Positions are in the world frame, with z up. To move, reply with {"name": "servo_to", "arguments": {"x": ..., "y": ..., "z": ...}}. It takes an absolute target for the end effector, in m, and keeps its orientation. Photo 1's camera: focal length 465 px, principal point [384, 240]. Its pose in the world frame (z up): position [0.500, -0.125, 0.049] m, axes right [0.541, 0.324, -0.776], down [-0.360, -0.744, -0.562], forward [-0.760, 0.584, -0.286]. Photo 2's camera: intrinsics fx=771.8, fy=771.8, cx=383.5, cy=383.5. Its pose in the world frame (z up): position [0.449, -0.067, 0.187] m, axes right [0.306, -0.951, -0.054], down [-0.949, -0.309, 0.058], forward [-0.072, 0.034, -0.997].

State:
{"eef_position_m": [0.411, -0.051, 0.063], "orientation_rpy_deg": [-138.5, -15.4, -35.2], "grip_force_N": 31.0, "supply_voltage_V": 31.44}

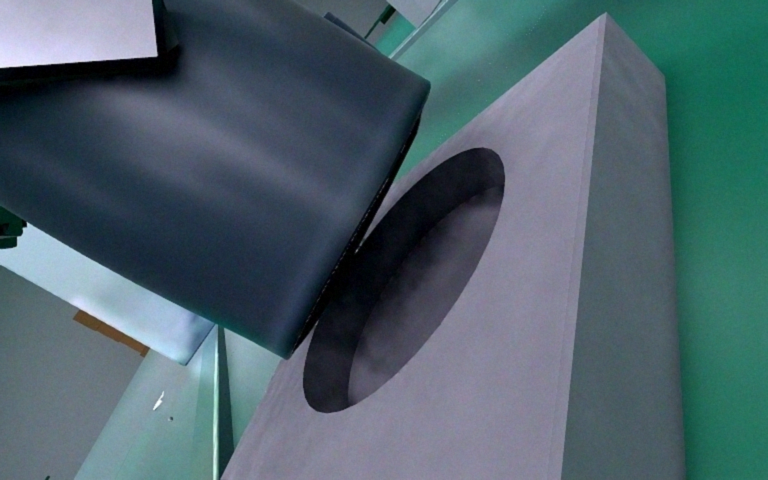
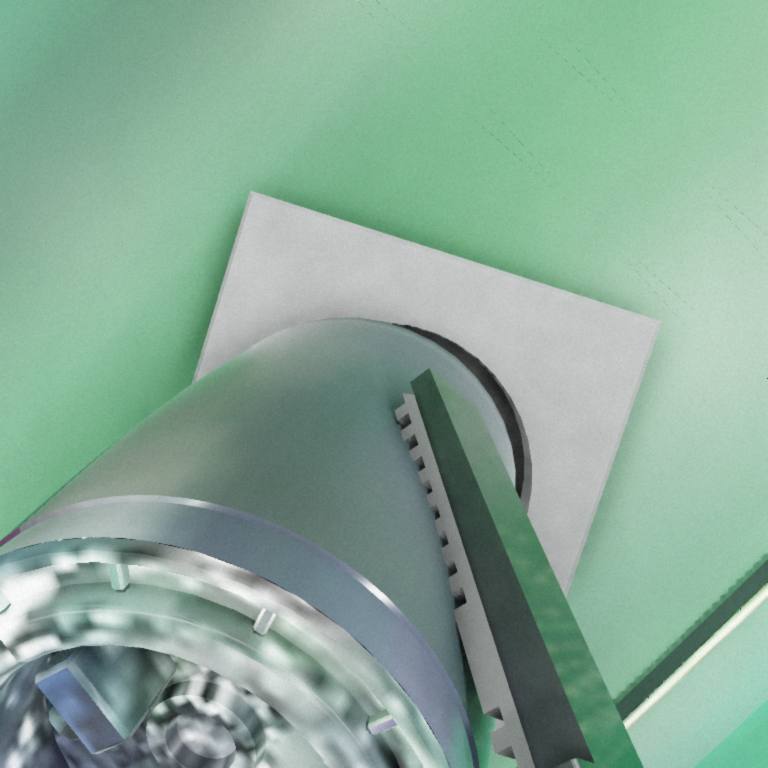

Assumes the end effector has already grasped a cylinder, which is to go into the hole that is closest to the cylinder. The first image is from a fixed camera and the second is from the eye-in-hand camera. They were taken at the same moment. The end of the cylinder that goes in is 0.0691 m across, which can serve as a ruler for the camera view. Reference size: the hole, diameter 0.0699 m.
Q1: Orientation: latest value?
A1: [-138.5, -15.4, -35.2]
